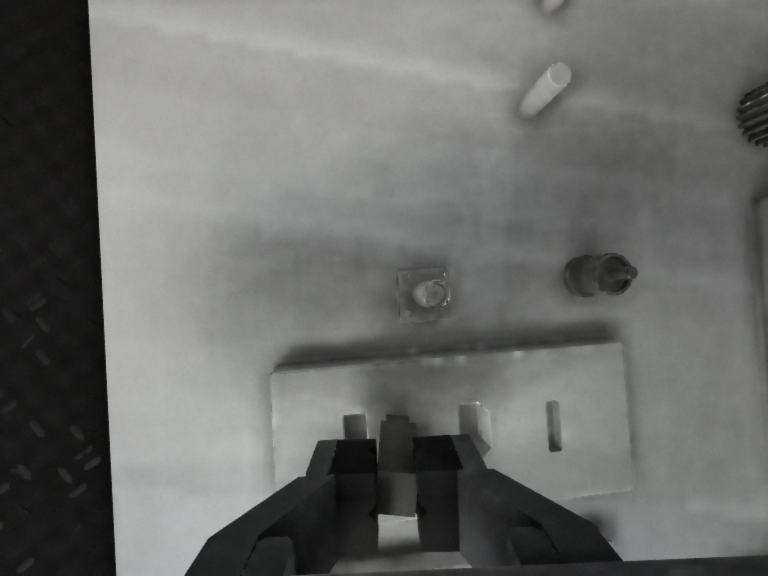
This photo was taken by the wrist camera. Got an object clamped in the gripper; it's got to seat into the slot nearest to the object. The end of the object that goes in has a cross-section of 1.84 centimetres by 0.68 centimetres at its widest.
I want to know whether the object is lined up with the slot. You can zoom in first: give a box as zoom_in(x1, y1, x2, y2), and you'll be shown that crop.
zoom_in(300, 390, 460, 550)
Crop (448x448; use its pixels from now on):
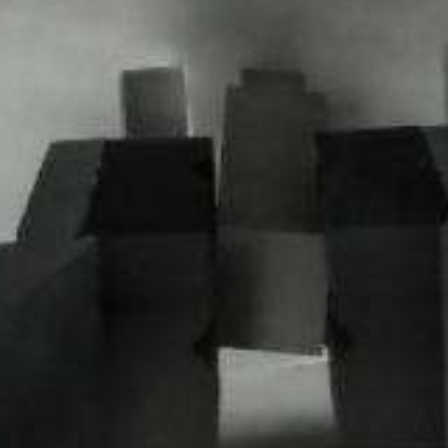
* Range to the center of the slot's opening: 11.4 cm
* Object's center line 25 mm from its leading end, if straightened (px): [308, 290]
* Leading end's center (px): [266, 155]
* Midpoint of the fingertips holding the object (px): [265, 198]
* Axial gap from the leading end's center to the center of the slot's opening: 1.9 mm
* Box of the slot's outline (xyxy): [118, 64, 198, 251]
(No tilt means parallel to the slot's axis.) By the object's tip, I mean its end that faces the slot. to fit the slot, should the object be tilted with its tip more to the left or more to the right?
left
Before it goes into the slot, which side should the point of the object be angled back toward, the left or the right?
It should be angled back toward the left.
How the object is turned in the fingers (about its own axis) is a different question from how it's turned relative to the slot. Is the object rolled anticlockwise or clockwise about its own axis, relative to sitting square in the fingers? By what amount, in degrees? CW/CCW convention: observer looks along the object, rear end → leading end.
Clockwise, 7.0°
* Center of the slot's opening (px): [158, 157]
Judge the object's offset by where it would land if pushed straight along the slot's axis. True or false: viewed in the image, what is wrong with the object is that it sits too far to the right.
True
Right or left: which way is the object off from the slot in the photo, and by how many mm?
Right, 11.5 mm
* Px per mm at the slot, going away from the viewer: 9.2
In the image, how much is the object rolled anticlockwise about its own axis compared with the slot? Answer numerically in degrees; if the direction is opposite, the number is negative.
-7.9
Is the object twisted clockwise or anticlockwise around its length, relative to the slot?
Clockwise
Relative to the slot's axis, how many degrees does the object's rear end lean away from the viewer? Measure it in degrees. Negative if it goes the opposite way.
-2.1
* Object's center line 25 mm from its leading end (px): [270, 286]
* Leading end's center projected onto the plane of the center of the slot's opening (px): [264, 147]
